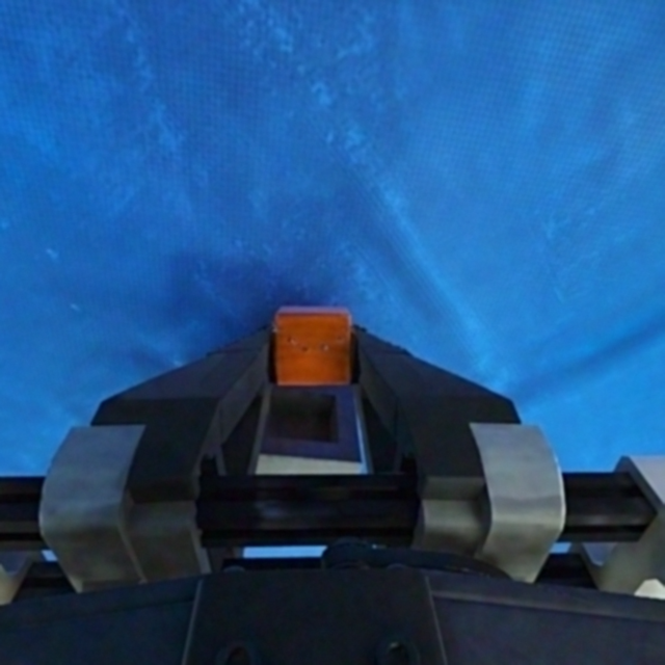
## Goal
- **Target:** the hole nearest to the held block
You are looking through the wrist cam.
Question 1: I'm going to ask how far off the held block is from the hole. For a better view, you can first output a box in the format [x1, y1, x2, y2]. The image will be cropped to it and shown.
[200, 260, 390, 450]
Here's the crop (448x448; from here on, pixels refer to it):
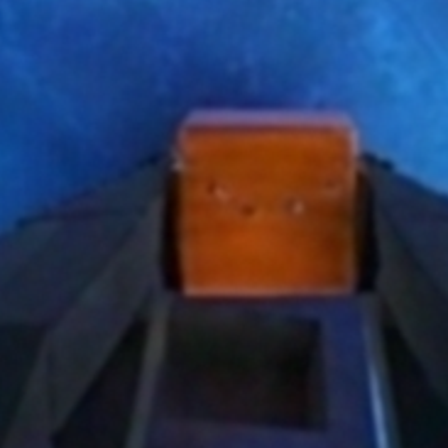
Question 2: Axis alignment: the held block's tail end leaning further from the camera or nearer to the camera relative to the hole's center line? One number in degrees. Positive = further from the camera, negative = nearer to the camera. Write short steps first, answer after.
If it were straight, the held block would be seen about 50° from end-on
It's seen about 76° from end-on
Its tail end leans 76 - 50 = 26° further from the camera, so its leading end points nearer to the camera
Answer: 26
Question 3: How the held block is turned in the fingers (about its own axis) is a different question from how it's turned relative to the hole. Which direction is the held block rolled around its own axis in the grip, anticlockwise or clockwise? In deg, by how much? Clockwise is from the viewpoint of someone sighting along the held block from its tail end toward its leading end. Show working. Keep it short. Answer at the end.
Across its leading end, its midline runs from [186, 274] to [347, 273]
Square in the fingers, that would run from [186, 274] to [347, 273]
So it's rolled about 0°
Answer: 0°
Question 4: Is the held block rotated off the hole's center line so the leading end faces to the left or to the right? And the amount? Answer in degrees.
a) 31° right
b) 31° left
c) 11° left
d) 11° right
d
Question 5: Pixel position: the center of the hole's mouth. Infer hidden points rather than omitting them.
[246, 364]
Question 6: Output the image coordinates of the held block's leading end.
[267, 274]
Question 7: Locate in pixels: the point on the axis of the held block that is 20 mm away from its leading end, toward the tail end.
[267, 147]
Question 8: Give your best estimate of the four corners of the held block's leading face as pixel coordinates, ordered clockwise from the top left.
[192, 255], [342, 255], [353, 295], [179, 295]
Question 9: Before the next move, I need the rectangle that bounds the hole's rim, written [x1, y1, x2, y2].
[160, 302, 329, 433]
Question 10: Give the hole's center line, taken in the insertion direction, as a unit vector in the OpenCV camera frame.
[-0.18, 0.81, 0.55]
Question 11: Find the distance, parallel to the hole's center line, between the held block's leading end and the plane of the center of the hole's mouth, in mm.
20.1 mm
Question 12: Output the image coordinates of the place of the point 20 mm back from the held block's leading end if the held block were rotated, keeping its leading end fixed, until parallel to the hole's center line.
[288, 170]
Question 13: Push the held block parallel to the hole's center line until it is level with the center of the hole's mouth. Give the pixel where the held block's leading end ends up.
[247, 364]
